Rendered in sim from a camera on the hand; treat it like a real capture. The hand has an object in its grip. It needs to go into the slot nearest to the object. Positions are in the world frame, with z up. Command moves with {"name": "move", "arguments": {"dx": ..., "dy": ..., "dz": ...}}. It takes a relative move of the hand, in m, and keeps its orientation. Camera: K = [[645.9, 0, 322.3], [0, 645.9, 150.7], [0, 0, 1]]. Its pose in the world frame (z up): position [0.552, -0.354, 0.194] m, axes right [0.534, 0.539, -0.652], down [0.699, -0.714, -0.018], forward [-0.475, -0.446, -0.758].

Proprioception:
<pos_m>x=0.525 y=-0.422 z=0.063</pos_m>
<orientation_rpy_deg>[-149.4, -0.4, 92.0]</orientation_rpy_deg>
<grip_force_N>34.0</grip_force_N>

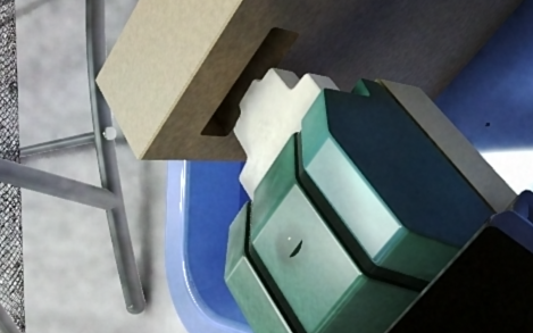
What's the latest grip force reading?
34.0 N
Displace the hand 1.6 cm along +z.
{"name": "move", "arguments": {"dx": 0.000, "dy": 0.000, "dz": 0.016}}
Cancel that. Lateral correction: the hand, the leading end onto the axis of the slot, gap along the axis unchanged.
{"name": "move", "arguments": {"dx": 0.000, "dy": 0.001, "dz": 0.003}}
